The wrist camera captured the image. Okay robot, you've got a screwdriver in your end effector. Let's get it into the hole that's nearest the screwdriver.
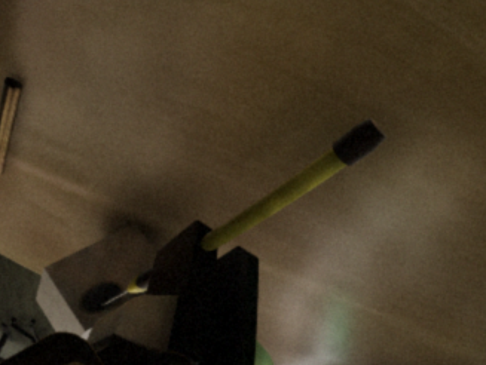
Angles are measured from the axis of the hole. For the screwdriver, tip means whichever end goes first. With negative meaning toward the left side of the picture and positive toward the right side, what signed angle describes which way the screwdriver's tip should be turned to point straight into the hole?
+12°
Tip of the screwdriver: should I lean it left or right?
Right.
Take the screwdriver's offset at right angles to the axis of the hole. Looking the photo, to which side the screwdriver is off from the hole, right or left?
Left
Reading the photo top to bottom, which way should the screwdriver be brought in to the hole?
Toward the top
